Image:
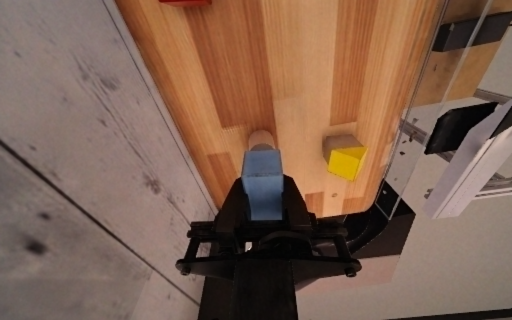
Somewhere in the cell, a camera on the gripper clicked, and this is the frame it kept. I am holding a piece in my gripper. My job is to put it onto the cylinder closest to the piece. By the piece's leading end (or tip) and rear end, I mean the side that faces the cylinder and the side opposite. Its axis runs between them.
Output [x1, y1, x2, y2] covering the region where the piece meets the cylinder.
[210, 120, 310, 220]
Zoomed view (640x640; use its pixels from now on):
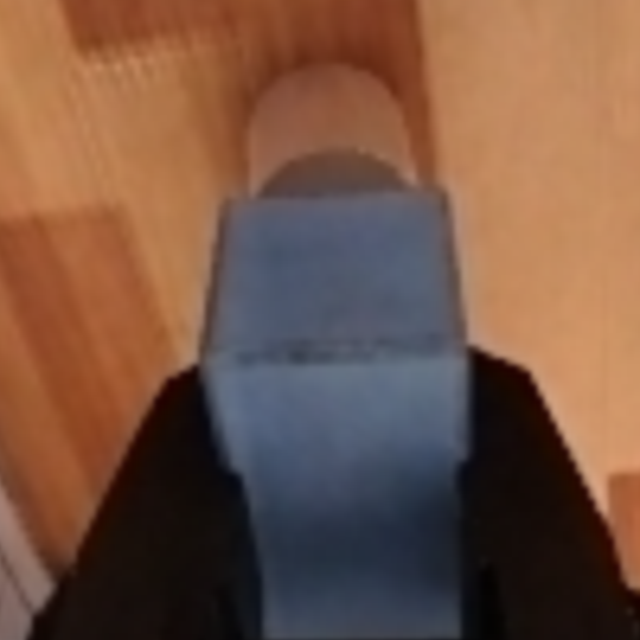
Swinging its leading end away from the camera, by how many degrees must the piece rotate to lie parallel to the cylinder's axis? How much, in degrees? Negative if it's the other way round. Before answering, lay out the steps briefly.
If it were straight, the piece would be seen about 42° from end-on
It's seen about 44° from end-on
Its rear end leans 44 - 42 = 2° farther from the camera, so its leading end points closer to the camera
=> +2
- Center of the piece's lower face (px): [350, 366]
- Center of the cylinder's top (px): [336, 223]
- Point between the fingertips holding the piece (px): [350, 408]
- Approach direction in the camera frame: [-0.03, -0.59, 0.80]
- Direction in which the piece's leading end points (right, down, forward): [0.04, -0.62, 0.78]
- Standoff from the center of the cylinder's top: 34.7 mm
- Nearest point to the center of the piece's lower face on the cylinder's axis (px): [352, 367]
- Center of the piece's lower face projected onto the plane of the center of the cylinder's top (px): [334, 223]
